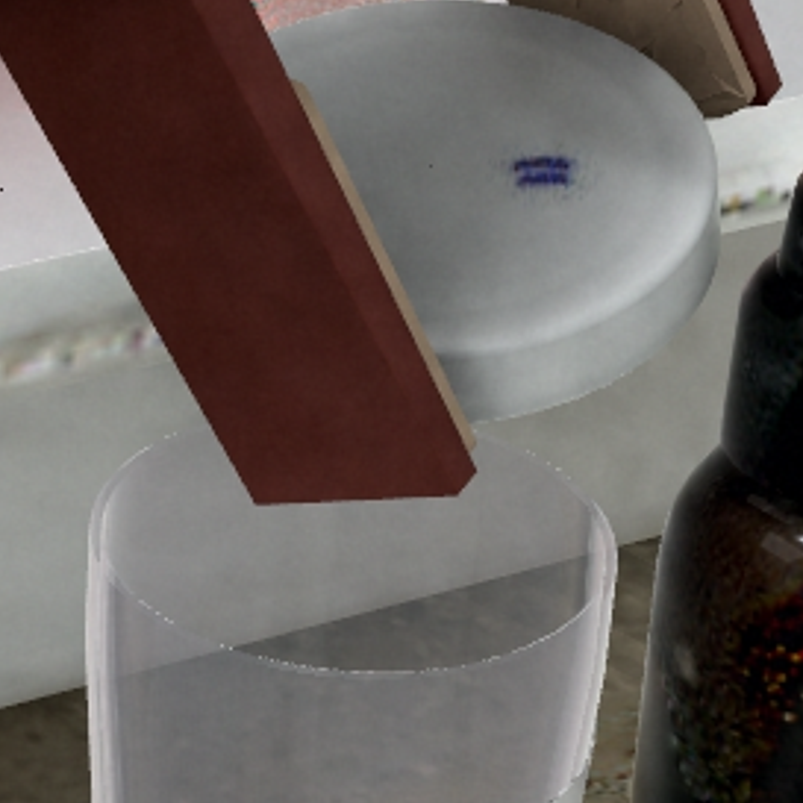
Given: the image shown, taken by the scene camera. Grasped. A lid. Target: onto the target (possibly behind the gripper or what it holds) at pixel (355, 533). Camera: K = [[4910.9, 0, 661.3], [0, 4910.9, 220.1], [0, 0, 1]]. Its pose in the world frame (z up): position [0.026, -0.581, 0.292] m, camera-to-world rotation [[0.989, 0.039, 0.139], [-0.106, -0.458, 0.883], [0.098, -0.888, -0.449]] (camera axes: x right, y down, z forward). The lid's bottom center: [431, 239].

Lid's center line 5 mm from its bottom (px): [429, 197]
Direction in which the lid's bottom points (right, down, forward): [0.00, 0.78, 0.63]
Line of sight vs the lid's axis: 51°
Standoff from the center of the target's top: 26.7 mm
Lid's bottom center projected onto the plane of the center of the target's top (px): [409, 485]
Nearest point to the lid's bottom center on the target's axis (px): [375, 283]
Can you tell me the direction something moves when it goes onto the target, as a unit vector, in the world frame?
[0.00, 0.00, -1.00]
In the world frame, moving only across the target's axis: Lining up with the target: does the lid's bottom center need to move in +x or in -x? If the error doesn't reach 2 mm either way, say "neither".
-x
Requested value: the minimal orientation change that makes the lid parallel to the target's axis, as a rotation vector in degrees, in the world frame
[-11, 7, 0]
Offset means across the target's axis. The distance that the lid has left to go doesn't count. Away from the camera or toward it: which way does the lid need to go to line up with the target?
toward
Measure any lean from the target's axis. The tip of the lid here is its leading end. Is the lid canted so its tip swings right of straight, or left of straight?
Right
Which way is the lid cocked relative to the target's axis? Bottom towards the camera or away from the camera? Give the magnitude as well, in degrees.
12° away
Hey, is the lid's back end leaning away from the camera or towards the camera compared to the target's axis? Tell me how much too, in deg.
12° towards
